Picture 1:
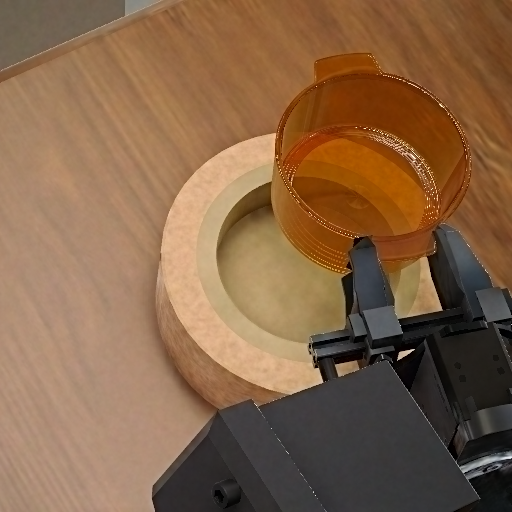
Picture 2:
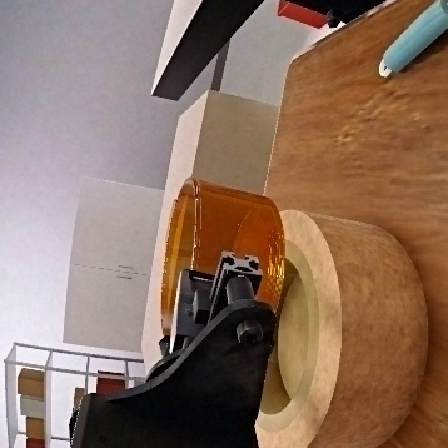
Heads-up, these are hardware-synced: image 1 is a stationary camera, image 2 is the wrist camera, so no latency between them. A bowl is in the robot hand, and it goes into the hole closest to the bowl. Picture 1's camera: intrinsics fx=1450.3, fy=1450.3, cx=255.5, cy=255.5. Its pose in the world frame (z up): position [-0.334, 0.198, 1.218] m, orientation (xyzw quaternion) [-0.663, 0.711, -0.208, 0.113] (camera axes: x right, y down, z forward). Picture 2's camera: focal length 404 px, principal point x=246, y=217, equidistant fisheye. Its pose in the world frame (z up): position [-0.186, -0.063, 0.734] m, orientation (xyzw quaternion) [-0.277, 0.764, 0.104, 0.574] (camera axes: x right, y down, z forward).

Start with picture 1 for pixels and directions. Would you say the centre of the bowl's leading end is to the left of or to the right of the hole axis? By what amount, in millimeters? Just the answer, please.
right, 11.6 mm
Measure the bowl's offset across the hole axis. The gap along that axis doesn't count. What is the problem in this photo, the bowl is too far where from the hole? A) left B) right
B
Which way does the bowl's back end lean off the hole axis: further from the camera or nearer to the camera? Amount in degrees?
0°
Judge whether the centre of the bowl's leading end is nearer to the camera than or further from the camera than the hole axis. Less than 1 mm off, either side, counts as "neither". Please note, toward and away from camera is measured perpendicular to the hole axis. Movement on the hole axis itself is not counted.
further
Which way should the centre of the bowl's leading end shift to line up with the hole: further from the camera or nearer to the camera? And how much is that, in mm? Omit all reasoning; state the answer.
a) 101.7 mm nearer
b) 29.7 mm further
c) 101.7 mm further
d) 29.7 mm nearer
d
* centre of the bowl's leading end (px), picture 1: x=357, y=199
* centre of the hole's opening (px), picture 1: x=309, y=257
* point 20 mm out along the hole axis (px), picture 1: x=316, y=237
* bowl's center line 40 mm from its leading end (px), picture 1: x=373, y=153
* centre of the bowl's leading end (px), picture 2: x=252, y=271
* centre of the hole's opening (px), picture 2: x=269, y=335
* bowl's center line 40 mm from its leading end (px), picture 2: x=176, y=262
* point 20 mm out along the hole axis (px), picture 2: x=232, y=332
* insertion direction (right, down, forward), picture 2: [0.93, 0.16, 0.32]
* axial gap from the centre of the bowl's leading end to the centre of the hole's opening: 12.0 mm
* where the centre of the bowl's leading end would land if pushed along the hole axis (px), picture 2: x=274, y=274
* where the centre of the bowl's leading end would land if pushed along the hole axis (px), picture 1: x=352, y=211
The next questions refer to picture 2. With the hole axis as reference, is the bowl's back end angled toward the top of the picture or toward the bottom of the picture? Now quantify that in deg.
0°
